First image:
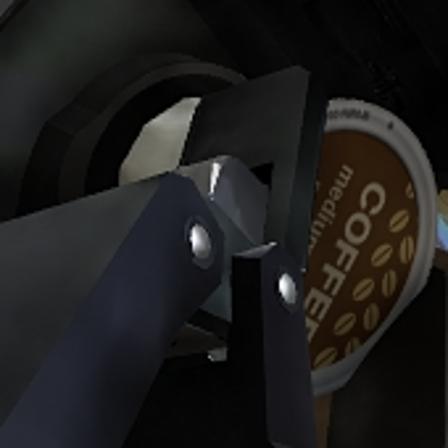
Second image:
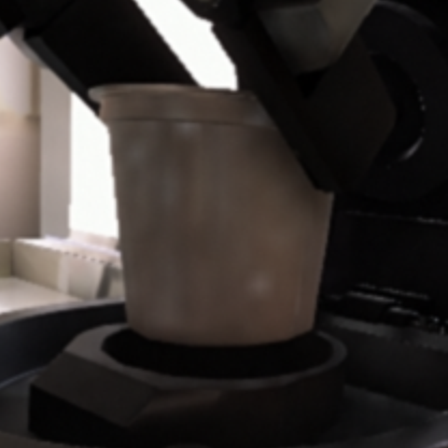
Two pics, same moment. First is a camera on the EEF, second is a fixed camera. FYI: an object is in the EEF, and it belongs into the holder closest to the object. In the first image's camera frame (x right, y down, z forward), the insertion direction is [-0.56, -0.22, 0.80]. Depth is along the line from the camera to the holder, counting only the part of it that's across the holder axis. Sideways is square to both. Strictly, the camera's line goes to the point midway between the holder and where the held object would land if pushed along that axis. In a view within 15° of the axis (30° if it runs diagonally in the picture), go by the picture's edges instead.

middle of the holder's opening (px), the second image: (223, 345)
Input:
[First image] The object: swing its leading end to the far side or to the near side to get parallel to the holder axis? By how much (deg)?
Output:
1° to the near side
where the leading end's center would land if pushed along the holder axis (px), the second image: (223, 345)
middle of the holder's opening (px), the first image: (185, 183)
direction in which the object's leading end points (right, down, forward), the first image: [-0.55, -0.21, 0.81]
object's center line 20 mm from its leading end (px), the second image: (227, 228)
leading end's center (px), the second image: (224, 325)
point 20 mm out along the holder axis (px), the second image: (227, 249)
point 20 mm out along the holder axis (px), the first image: (237, 210)
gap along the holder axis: 4.1 mm
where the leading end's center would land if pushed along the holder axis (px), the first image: (185, 180)
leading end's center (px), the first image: (195, 185)
